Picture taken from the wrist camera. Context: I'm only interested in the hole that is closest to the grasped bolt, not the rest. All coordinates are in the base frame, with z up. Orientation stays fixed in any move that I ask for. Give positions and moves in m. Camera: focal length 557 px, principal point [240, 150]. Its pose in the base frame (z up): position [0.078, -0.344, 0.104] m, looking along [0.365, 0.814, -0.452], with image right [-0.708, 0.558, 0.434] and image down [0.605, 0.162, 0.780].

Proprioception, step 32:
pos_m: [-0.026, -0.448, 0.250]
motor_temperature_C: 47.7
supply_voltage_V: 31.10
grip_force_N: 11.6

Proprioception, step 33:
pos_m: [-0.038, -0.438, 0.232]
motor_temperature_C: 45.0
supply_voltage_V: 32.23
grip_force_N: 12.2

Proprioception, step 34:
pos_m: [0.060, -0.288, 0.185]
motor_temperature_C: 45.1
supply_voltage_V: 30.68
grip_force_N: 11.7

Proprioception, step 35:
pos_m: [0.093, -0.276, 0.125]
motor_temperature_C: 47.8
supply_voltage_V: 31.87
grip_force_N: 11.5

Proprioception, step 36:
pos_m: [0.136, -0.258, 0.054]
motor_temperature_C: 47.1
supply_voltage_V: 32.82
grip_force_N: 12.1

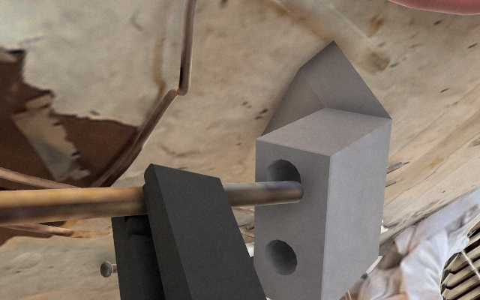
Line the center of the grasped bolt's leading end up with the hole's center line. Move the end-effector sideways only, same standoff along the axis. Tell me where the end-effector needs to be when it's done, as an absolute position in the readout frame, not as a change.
[0.138, -0.259, 0.049]
